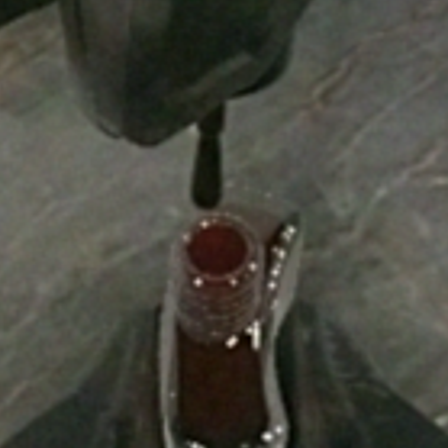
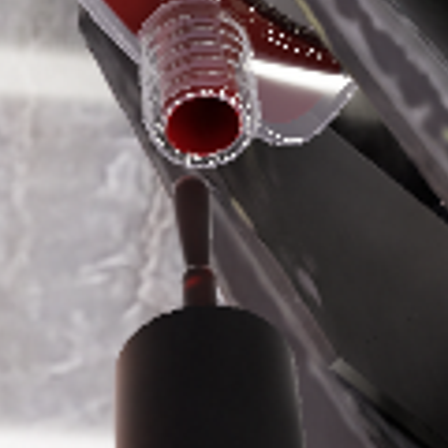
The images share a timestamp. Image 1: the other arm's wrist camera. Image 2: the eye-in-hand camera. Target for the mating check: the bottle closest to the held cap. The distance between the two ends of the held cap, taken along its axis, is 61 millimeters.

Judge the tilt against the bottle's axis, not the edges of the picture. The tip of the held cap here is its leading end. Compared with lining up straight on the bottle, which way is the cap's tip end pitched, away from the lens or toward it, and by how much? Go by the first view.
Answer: Toward the lens, 3°
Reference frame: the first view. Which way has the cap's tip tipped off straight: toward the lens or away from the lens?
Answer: Toward the lens, by 3°.
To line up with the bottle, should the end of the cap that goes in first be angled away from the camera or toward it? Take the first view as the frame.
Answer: away
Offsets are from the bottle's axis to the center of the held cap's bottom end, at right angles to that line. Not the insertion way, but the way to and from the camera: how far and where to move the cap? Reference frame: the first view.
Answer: 1.2 mm closer to the camera
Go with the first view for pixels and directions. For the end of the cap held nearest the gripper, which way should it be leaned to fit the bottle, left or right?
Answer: left
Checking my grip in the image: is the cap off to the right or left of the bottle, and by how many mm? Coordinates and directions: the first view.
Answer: Left, 1.0 mm
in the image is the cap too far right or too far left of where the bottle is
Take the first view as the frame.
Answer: too far left
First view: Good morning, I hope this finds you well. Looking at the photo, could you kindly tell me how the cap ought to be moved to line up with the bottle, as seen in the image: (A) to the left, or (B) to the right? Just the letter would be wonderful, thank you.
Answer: B
